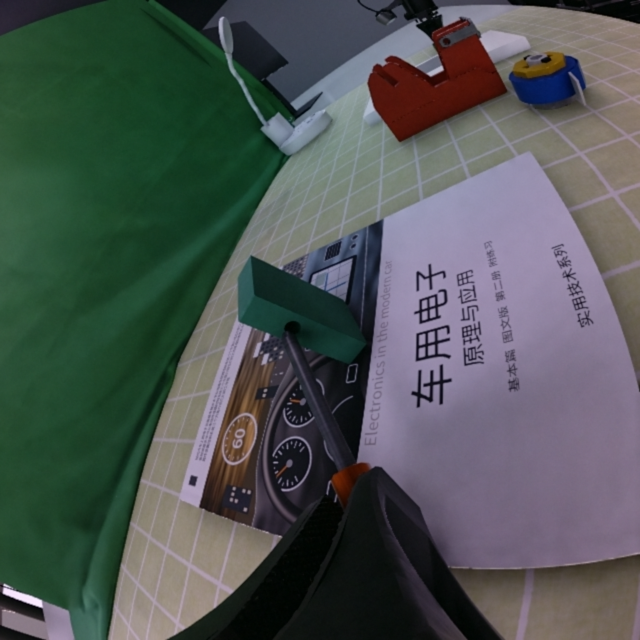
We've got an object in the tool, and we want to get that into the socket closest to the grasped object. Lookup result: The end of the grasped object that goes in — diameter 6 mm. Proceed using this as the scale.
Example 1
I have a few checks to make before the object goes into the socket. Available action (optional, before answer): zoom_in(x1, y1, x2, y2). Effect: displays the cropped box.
zoom_in(230, 300, 330, 400)
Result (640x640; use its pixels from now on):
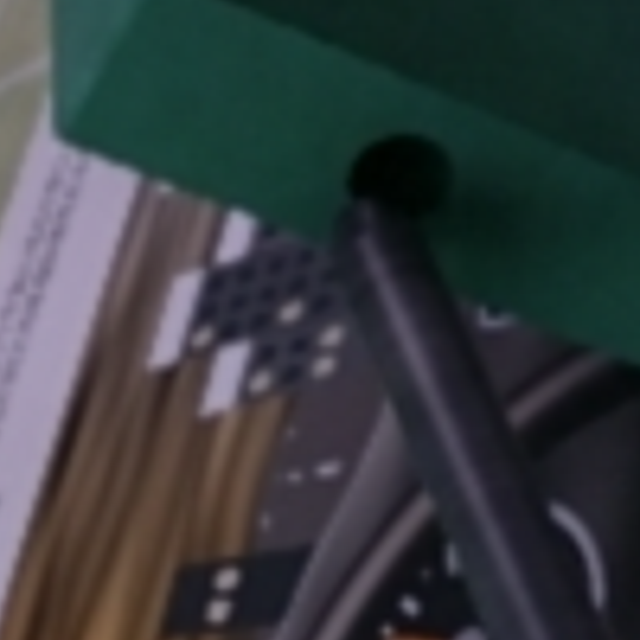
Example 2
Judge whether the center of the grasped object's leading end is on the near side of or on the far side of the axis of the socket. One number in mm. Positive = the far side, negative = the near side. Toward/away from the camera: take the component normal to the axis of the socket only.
0.8
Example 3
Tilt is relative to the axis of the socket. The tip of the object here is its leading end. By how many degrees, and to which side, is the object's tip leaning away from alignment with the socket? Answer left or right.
8 degrees, left
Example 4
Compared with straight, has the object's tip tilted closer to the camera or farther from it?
Closer to the camera.
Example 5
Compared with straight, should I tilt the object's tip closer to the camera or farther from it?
Farther from the camera.
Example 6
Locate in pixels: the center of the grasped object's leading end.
(364, 218)
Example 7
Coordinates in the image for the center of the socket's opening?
(401, 179)
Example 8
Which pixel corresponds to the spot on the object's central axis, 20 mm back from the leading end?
(473, 465)
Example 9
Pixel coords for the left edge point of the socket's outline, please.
(348, 191)
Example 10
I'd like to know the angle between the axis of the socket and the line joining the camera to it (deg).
37°
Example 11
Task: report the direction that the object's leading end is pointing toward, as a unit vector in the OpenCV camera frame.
[-0.37, -0.67, 0.65]
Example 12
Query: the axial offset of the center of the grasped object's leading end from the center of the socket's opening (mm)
2.1 mm
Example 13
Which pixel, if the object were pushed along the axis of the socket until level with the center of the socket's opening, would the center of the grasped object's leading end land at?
(359, 199)
